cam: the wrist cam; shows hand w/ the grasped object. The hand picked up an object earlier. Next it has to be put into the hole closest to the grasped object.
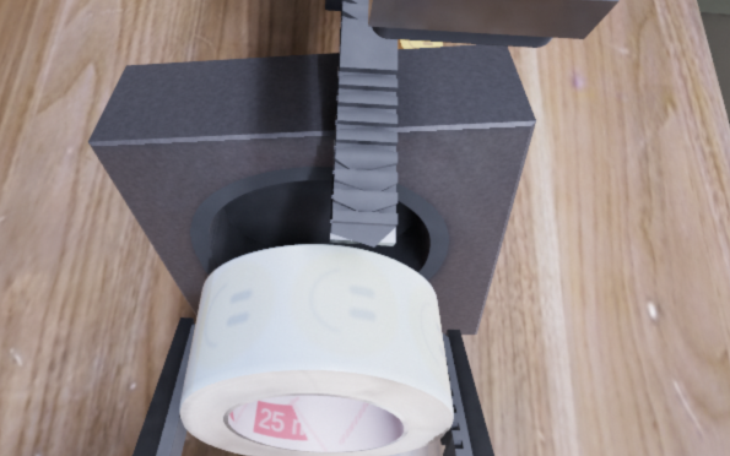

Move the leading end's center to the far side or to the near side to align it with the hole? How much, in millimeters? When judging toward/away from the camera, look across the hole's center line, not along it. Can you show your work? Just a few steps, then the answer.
Leading end at [317, 307], hole at [317, 251]
Gap along the axis ≈ 16.3 mm
Pushed straight in, it lands at [319, 256]
Its miss has a component of 5.5 px to the far side
Scale that way ≈ 1.74 px/mm
Offset = 5.5 / 1.74 = 3.2 mm
Answer: 3.2 mm to the near side

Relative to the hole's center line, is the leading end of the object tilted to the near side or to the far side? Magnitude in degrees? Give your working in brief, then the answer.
If it were straight, the object would be seen about 65° from end-on
It's seen about 64° from end-on
Its back end leans 65 - 64 = 1° to the near side, so its leading end points to the far side
Answer: 1° to the far side
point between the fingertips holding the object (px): [319, 340]
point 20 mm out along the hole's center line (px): [314, 315]
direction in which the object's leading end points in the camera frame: [0.02, -0.70, 0.71]
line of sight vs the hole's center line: 59°
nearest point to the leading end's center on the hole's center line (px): [315, 302]
